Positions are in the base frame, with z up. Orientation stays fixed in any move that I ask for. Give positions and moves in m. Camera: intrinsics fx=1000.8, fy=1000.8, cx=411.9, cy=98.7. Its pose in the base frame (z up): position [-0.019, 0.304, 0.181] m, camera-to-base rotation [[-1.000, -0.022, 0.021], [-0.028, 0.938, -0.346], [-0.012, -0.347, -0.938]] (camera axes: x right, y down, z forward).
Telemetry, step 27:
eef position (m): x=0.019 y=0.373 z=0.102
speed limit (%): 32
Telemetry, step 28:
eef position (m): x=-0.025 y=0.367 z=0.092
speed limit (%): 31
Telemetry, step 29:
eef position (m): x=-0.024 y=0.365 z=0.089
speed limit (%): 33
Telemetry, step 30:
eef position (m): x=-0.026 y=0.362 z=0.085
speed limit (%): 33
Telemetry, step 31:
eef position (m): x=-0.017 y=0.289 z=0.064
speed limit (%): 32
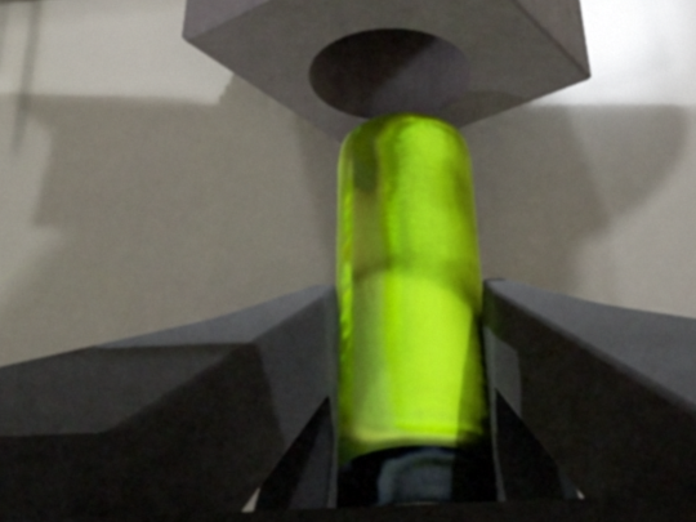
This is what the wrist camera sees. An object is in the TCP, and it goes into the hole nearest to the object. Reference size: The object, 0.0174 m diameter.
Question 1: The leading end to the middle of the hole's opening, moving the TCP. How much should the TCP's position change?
x=0.002 y=-0.009 z=0.003
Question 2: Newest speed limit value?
32%
